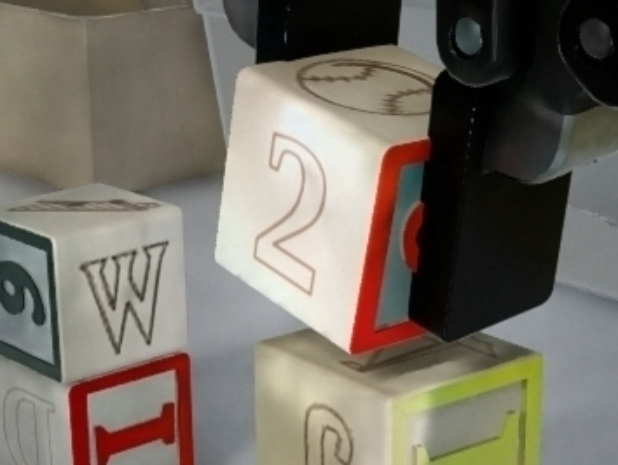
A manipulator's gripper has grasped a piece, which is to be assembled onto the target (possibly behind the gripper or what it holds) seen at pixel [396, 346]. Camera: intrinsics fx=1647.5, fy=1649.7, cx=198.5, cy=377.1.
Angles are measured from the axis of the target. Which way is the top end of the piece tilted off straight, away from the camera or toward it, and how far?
Toward the camera, 9 degrees
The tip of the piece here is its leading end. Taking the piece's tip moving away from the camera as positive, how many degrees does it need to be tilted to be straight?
-9°
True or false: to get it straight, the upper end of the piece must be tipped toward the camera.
False
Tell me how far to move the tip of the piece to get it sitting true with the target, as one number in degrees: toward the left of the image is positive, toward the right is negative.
-9°
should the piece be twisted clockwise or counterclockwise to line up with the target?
clockwise
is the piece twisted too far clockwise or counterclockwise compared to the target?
counterclockwise
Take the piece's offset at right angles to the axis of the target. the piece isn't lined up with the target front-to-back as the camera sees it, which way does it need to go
back, away from the camera
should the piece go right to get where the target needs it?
yes
